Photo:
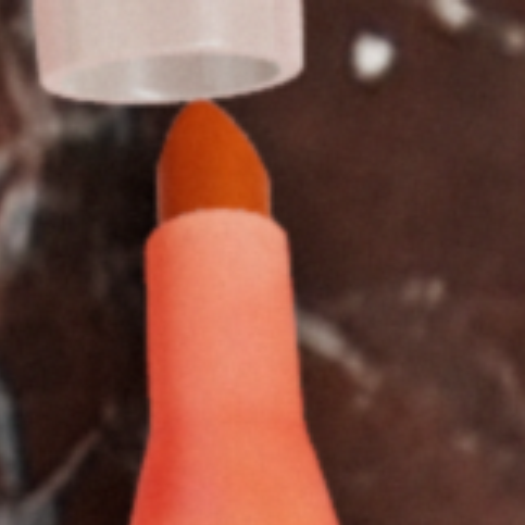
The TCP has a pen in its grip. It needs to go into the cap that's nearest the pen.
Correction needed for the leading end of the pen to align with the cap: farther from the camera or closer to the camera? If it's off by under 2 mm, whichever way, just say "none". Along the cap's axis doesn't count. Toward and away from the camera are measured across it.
none
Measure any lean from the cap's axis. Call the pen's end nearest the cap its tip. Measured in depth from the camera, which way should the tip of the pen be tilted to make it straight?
Toward the camera
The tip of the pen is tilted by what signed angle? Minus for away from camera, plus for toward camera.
-21°
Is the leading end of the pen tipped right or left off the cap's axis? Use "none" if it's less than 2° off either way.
none
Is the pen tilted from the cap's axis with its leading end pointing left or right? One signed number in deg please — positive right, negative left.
0
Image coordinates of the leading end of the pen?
(208,121)
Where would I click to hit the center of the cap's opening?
(171,77)
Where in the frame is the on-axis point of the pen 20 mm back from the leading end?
(229,473)
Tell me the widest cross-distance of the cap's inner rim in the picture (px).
207 px
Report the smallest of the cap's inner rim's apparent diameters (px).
42 px
